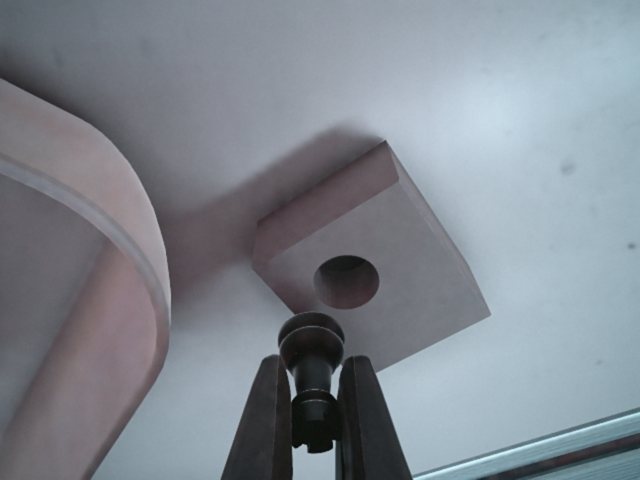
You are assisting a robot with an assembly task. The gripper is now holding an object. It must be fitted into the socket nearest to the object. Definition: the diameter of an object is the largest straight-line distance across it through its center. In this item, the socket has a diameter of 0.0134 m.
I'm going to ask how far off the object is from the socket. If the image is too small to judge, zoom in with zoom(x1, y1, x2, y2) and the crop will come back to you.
zoom(130, 210, 400, 480)
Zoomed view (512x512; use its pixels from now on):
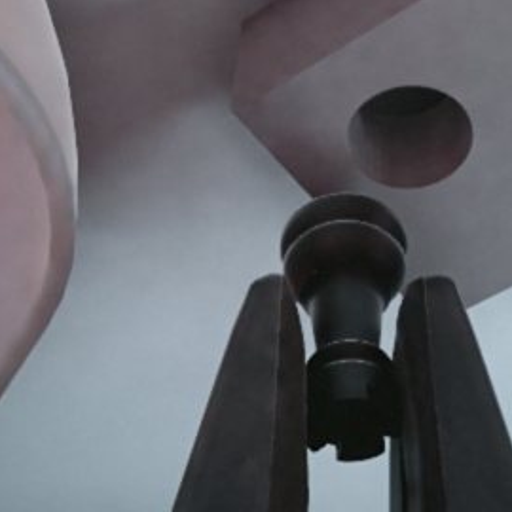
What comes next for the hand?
Tilt the object's rear end 3° towards the camera, pivoting on its leading end. Move the object 7 mm right and 5 mm towards the camera. Then guide it straight in.
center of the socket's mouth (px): [409, 138]
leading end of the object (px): [343, 237]
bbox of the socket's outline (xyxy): [346, 85, 472, 188]
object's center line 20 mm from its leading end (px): [350, 403]
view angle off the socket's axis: 36°
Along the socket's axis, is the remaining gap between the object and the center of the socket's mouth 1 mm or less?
no
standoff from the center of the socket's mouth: 9 mm
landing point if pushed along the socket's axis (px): [342, 184]
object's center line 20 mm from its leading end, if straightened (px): [347, 397]
